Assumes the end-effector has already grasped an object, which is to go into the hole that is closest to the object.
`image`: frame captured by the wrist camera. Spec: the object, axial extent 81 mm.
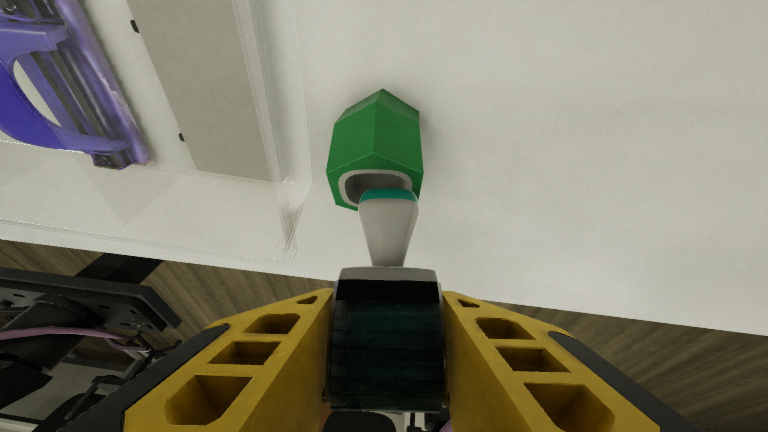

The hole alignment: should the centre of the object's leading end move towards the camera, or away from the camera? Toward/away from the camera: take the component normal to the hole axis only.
Towards
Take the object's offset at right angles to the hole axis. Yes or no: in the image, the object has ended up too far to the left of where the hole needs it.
No
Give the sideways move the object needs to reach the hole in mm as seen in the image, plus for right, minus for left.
-6.3 mm
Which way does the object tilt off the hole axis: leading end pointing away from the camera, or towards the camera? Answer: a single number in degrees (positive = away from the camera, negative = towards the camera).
+1
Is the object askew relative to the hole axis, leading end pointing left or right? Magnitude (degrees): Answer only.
1° right
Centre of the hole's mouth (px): (375, 190)
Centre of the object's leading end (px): (388, 197)
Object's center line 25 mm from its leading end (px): (388, 245)
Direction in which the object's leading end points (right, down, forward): [0.02, -0.84, 0.53]
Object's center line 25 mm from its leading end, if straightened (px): (388, 245)
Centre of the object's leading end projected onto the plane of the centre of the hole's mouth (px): (388, 193)
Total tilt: 1°
